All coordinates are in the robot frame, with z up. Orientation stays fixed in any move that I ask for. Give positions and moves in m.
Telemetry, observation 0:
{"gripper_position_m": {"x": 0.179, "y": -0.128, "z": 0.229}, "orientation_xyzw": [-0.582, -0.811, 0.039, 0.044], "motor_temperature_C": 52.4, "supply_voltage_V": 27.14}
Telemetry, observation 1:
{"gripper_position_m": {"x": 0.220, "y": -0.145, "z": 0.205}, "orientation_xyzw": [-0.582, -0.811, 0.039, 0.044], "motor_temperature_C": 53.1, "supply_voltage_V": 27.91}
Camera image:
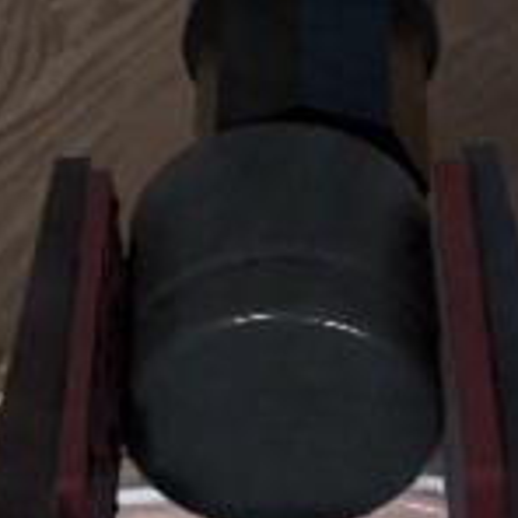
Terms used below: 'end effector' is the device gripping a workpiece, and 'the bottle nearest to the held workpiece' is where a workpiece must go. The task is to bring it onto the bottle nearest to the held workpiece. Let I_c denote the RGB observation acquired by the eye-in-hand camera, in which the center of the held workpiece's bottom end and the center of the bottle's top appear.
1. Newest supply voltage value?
27.91 V
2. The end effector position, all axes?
{"x": 0.220, "y": -0.145, "z": 0.205}
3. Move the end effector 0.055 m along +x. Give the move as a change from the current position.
{"x": 0.055, "y": 0.000, "z": 0.000}
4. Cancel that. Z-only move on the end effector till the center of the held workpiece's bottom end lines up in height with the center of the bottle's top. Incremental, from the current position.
{"x": 0.000, "y": 0.000, "z": -0.010}
